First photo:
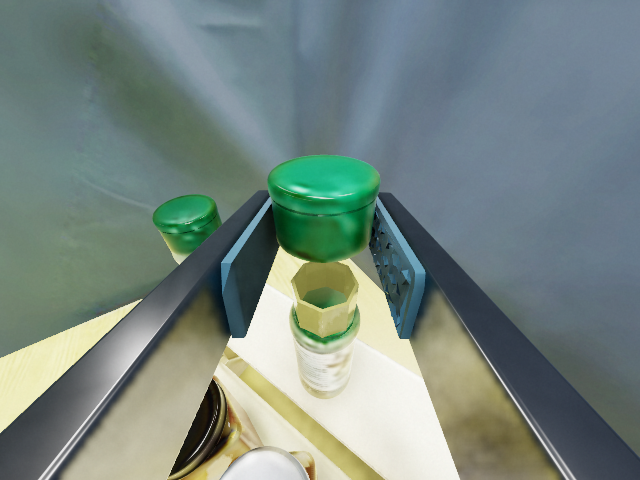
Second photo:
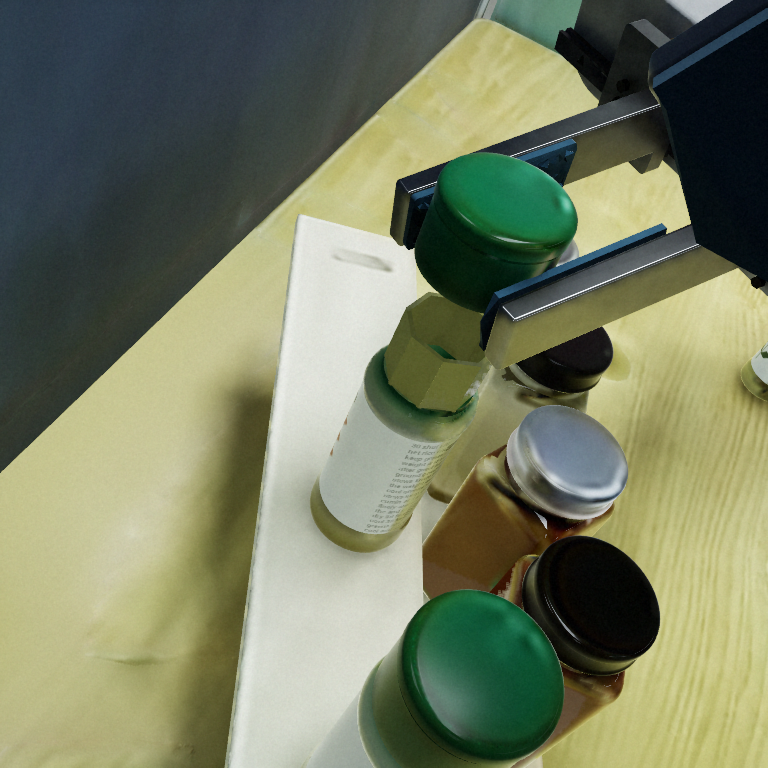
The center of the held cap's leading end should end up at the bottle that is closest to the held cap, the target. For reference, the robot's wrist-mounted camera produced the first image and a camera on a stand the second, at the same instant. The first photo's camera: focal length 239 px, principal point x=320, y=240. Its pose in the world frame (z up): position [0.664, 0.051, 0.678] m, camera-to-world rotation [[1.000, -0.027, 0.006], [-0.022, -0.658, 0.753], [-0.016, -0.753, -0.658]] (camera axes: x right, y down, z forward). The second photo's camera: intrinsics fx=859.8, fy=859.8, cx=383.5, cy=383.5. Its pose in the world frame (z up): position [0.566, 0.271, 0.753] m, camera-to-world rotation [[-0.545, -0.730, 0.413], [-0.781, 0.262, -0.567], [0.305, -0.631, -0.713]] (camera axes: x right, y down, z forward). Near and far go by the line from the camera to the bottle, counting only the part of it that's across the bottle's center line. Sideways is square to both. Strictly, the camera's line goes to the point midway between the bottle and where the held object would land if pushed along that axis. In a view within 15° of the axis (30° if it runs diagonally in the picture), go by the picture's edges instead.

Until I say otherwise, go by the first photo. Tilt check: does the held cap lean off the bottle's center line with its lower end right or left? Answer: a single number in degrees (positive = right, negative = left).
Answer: 0
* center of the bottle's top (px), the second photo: x=454, y=328
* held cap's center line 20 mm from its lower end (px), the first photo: x=323, y=180
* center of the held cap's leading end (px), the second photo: x=478, y=266
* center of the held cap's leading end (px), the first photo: x=323, y=232
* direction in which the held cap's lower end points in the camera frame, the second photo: [-0.25, 0.62, 0.74]

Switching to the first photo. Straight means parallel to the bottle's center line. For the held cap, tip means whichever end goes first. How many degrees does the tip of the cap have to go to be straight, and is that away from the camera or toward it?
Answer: 4°, away from the camera

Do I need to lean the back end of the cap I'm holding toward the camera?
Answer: Yes.
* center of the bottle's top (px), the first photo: x=324, y=282
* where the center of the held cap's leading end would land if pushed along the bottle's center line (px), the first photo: x=323, y=275

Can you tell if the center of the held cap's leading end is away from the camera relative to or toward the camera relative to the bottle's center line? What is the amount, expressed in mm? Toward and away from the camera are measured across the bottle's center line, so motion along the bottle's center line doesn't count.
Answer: away, 4 mm

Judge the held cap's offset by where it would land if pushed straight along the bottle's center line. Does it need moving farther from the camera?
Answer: No.
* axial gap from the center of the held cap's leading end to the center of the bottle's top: 24 mm
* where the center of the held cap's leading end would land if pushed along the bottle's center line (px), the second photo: x=444, y=331
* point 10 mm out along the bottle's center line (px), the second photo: x=467, y=303

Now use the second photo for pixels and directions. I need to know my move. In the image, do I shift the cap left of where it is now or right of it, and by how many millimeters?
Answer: Right of it, 2 mm

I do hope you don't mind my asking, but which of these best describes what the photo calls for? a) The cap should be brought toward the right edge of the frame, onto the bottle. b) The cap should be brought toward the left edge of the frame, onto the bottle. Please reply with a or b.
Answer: a
